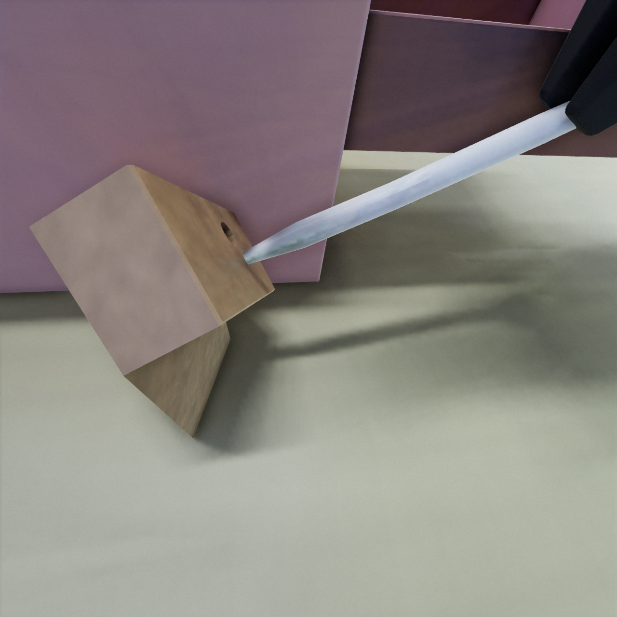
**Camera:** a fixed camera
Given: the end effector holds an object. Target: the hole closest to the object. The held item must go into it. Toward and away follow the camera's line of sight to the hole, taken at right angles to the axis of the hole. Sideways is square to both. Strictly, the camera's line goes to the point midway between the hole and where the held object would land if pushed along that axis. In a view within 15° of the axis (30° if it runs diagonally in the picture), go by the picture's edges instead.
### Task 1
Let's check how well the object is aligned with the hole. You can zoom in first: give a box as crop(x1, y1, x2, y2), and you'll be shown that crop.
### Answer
crop(190, 170, 370, 350)
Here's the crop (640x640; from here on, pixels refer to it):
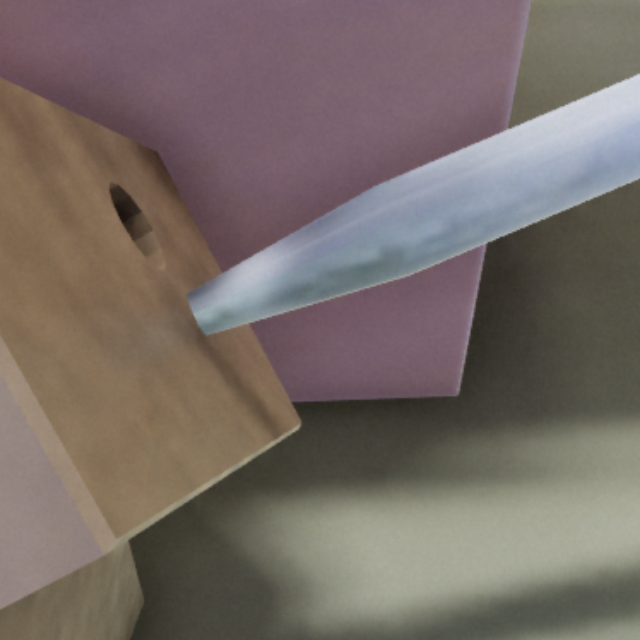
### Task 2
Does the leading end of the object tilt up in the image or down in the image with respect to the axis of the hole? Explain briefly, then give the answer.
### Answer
Leading end at [196, 315]
20 mm back along its center line: [456, 200]
If it were straight, that would be at [448, 177]
The difference has a component of 25.3 px down in the image
At about 14.86 px/mm, that's 25.3 / 14.86 = 1.7 mm
Its tail end leans asin(1.7 / 20) = 5° that way, so its leading end points up in the image
=> Up
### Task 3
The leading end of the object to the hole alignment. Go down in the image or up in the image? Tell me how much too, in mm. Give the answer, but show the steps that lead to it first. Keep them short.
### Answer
Leading end at [196, 315], hole at [138, 226]
Gap along the axis ≈ 1.1 mm
Pushed straight in, it lands at [184, 322]
Its miss has a component of 105.6 px down in the image
Scale that way ≈ 14.73 px/mm
Offset = 105.6 / 14.73 = 7.2 mm
=> 7.2 mm up
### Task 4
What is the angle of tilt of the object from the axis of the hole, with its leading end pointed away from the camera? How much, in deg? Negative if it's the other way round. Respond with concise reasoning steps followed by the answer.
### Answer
If it were straight, the object would be seen about 76° from end-on
It's seen about 82° from end-on
Its tail end leans 82 - 76 = 6° away from the camera, so its leading end points towards the camera
=> -6
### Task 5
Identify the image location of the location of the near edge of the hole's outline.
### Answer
[126, 230]
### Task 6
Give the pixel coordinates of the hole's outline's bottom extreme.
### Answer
[164, 270]
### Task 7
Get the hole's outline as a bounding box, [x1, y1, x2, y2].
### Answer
[109, 182, 165, 269]
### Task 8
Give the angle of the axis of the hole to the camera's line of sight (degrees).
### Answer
76
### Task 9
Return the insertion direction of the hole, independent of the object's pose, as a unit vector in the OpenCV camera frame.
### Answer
[-0.89, 0.45, 0.13]
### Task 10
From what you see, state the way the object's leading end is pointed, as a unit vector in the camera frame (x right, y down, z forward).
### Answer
[-0.92, 0.40, 0.02]
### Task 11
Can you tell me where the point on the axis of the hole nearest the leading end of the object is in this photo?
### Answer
[150, 219]
